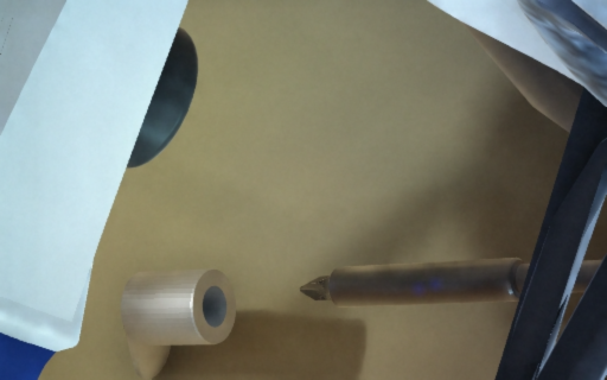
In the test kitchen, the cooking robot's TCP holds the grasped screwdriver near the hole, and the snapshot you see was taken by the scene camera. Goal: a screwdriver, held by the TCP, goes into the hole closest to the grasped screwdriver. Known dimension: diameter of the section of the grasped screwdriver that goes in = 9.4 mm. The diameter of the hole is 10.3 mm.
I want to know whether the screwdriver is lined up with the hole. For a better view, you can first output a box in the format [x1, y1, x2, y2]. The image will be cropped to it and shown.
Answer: [140, 20, 500, 380]
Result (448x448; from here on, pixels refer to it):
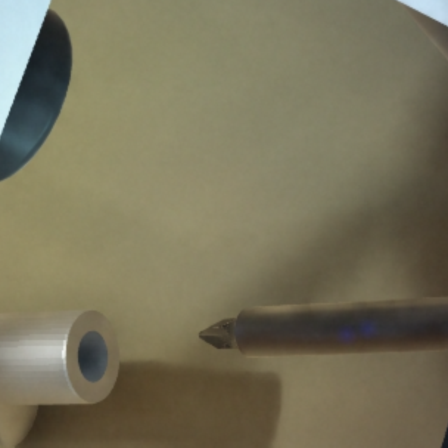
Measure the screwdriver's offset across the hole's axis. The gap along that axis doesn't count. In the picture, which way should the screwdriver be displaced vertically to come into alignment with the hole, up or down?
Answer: Down
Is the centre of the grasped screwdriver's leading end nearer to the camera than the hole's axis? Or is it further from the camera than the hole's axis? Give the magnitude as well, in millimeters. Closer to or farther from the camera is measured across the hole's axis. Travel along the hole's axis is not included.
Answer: 6.7 mm nearer
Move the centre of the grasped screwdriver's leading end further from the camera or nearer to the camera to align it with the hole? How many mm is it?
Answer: 6.7 mm further
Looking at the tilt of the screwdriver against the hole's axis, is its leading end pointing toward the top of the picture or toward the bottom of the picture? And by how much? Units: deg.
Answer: 1° down
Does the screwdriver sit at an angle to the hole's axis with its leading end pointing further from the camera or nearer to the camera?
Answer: Further
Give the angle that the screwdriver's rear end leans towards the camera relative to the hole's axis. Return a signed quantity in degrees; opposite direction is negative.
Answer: 4
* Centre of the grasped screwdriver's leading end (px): (199, 334)
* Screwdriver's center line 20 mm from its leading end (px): (286, 330)
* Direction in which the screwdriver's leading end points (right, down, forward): [-0.80, 0.07, 0.60]
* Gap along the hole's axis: 29.8 mm
